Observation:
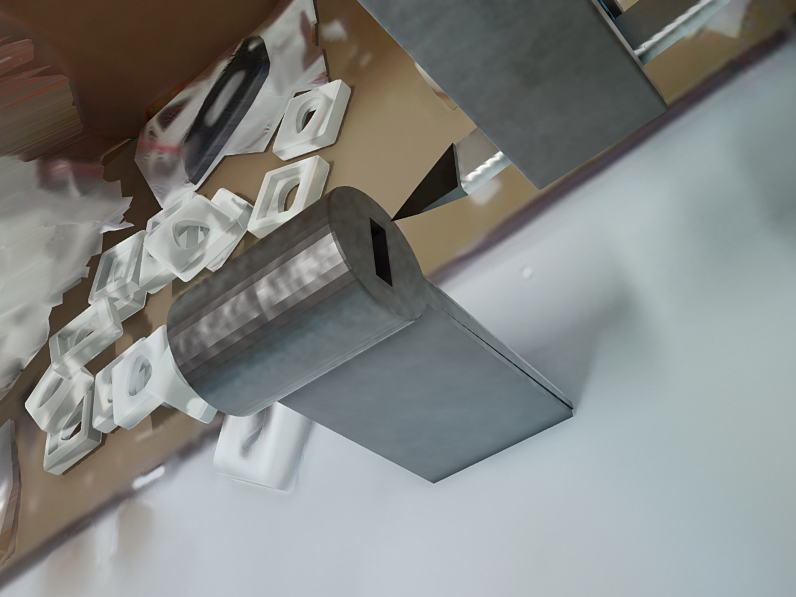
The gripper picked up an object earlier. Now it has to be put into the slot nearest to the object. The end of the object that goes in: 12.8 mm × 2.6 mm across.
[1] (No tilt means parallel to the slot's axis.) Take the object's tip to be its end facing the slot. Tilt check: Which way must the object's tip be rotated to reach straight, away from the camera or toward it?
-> The tip must be rotated 4° toward the camera.
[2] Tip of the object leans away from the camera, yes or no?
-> Yes
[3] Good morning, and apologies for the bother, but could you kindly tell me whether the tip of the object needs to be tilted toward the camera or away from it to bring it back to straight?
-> Toward
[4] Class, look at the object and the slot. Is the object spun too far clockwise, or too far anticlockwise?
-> clockwise
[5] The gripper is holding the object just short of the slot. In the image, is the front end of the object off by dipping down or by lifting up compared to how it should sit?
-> down
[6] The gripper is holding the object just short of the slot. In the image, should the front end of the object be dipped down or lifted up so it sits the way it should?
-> up
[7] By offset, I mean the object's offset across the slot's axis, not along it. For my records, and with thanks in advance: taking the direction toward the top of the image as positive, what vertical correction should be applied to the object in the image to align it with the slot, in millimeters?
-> -4 mm
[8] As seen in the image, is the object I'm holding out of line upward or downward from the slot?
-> upward
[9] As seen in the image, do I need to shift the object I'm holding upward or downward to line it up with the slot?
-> downward
